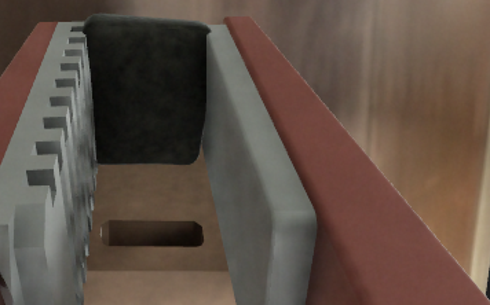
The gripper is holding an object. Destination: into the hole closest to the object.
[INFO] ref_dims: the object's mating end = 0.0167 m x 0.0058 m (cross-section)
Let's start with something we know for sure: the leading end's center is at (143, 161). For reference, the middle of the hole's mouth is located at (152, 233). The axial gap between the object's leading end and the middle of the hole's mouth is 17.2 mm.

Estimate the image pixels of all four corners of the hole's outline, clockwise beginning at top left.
(101, 220), (201, 220), (205, 246), (99, 246)
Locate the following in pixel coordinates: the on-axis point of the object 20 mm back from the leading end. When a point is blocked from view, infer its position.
(151, 30)
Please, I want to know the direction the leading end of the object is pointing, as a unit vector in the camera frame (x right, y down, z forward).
[-0.07, 0.89, 0.46]
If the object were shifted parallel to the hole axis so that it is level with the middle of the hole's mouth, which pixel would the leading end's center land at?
(140, 250)
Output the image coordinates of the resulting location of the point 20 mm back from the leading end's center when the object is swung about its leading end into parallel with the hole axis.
(149, 31)
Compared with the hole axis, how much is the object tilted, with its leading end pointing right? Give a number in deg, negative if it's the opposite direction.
-1
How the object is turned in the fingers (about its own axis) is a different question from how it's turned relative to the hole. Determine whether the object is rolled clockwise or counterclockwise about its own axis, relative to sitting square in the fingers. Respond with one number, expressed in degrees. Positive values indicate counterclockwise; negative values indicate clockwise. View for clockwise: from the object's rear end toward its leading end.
-1
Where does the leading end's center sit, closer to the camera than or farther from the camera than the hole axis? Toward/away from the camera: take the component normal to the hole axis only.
closer
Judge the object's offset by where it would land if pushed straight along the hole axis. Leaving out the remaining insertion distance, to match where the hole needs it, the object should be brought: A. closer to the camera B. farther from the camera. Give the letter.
B
